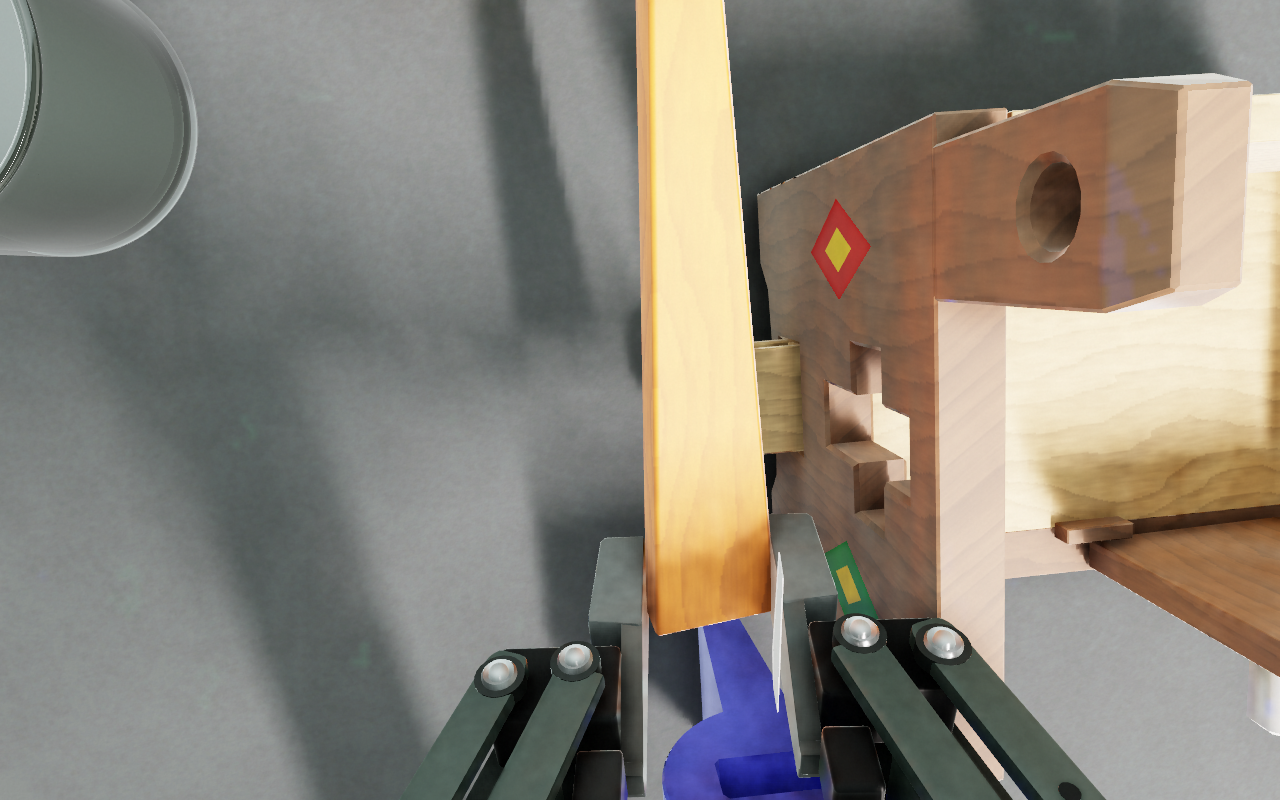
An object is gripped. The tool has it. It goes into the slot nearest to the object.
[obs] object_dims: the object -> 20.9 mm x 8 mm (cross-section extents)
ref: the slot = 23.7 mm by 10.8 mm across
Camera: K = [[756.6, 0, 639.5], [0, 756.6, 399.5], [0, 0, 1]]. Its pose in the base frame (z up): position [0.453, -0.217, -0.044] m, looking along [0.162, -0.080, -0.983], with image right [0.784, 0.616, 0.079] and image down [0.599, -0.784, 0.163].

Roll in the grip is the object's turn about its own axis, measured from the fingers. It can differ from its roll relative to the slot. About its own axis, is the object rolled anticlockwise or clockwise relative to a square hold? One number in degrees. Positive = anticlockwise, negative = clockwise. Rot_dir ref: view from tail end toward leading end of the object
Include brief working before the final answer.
Across its leading end, its midline runs from (651, 625) to (769, 599)
Square in the fingers, that would run from (649, 614) to (773, 609)
So it's rolled about 15° anticlockwise
So: 15
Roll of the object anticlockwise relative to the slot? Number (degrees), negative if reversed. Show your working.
Across its leading end, its midline runs from (651, 625) to (769, 599)
Matched to the slot, that would run from (649, 620) to (772, 604)
So it's rolled about 8° anticlockwise
So: 8
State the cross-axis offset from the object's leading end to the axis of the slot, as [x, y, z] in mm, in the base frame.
[9.0, 8.1, -2.6]
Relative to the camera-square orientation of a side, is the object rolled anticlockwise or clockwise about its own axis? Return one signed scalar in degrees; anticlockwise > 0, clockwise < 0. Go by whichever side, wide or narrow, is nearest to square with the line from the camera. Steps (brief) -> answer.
Across its leading end, its midline runs from (651, 625) to (769, 599)
Square to the camera, that would run from (649, 614) to (773, 610)
So it's rolled about 16° anticlockwise
So: 16
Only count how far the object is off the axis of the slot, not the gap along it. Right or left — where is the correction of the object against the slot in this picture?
Right
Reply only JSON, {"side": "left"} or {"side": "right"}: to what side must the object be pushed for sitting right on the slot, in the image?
{"side": "right"}
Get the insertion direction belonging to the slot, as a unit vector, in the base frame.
[0.66, -0.75, 0.00]
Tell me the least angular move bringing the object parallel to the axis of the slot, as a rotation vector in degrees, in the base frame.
[-9, -8, -2]
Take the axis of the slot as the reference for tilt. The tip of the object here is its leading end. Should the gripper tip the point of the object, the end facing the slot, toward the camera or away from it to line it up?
Toward the camera
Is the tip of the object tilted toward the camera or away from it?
away
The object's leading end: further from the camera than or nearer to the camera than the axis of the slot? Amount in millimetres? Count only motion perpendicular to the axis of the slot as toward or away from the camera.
nearer, 4.9 mm
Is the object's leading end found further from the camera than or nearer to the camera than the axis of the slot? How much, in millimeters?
nearer, 4.9 mm
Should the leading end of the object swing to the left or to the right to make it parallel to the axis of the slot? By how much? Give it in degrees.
0°
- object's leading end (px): (711, 612)
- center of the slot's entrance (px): (783, 771)
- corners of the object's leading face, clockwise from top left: (645, 610), (760, 586), (778, 613), (657, 640)
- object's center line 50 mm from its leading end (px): (695, 325)
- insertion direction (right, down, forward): [0.06, 0.98, 0.17]
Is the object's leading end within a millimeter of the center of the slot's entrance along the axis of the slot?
no
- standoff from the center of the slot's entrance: 33.0 mm
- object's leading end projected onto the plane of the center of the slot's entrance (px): (719, 788)
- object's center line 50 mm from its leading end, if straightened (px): (696, 313)
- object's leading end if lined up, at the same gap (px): (777, 599)
